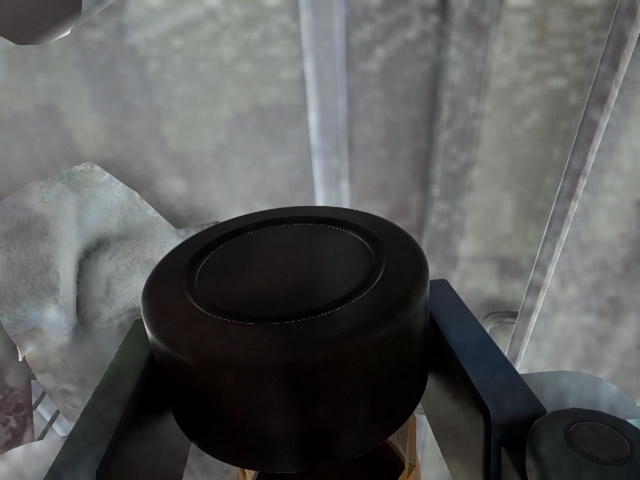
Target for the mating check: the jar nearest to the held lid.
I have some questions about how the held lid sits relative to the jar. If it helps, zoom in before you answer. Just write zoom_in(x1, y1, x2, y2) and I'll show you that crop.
zoom_in(160, 120, 520, 480)
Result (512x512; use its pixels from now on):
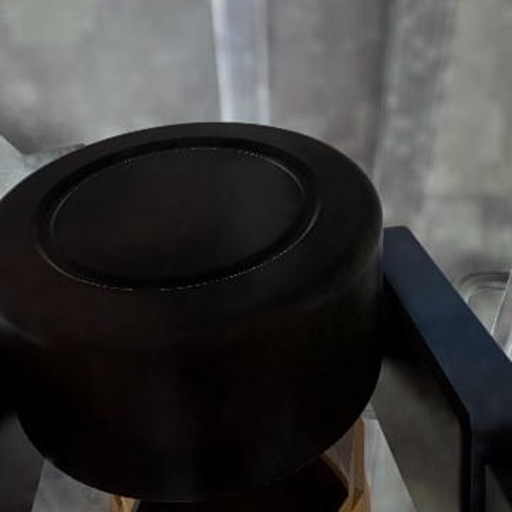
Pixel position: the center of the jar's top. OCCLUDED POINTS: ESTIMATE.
(232, 440)
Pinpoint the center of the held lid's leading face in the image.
(198, 338)
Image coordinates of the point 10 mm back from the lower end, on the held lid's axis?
(189, 271)
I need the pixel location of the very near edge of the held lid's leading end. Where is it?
(216, 500)
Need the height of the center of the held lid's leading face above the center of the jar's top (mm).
25
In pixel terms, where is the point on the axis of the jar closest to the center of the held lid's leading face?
(220, 335)
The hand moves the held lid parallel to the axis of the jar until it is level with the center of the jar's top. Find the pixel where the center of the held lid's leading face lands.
(214, 443)
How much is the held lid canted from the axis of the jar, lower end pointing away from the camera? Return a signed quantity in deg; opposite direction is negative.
-12
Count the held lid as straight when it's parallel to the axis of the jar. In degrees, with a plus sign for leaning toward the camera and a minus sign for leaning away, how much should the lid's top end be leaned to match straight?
+12°
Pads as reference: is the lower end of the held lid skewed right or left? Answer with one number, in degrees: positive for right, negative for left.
-1
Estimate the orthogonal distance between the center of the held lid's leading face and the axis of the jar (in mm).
3
